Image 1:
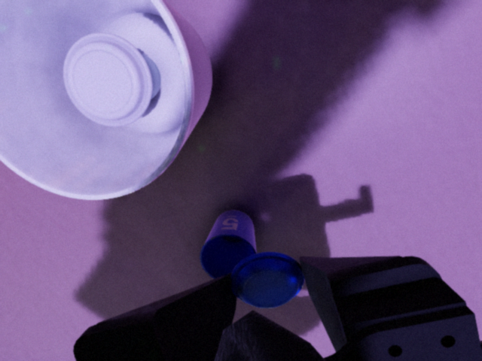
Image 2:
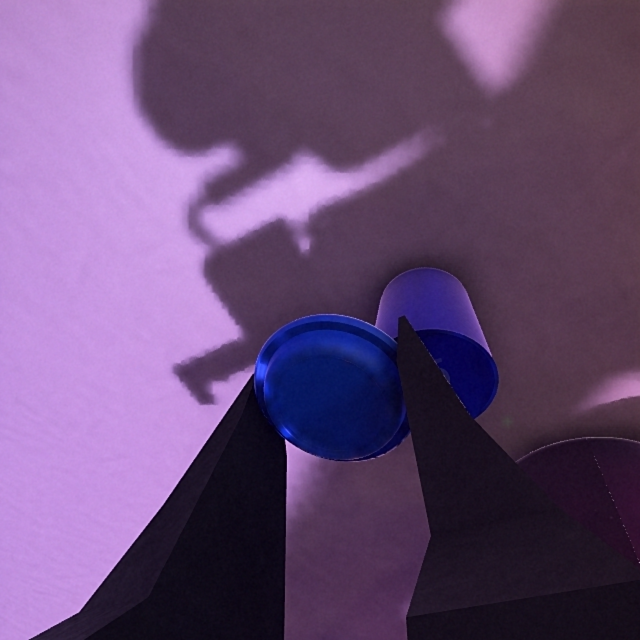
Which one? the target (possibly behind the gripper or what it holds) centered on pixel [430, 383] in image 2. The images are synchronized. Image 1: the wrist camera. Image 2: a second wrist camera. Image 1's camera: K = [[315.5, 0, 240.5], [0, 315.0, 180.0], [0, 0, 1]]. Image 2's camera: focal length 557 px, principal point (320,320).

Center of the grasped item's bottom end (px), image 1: (266,278)
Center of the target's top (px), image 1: (228,259)
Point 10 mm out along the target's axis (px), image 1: (226,271)
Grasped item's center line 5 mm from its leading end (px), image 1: (268,286)
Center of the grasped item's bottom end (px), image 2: (336,388)
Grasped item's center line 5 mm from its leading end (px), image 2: (331,400)
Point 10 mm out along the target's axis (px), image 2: (432,413)
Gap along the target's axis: 6.1 mm
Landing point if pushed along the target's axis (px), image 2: (338,371)
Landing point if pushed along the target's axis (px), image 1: (266,271)
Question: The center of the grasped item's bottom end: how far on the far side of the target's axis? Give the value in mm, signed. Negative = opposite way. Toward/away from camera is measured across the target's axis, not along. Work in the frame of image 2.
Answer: -2.7
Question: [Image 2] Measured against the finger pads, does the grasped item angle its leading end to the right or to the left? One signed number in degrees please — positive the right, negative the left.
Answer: 1
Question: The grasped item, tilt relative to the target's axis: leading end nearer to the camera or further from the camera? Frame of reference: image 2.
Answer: Further
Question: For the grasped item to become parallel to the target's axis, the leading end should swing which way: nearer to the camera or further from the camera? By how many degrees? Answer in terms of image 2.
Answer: 8° nearer
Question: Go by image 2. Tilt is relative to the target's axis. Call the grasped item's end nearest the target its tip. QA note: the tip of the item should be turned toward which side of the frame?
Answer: Left
